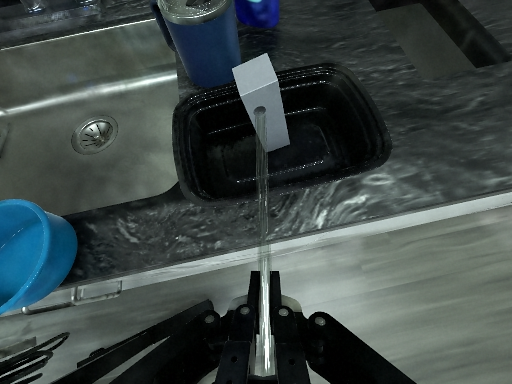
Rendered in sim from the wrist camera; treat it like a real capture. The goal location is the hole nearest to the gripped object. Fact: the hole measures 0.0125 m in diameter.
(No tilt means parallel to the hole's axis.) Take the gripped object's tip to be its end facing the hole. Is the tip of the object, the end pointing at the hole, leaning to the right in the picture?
Yes
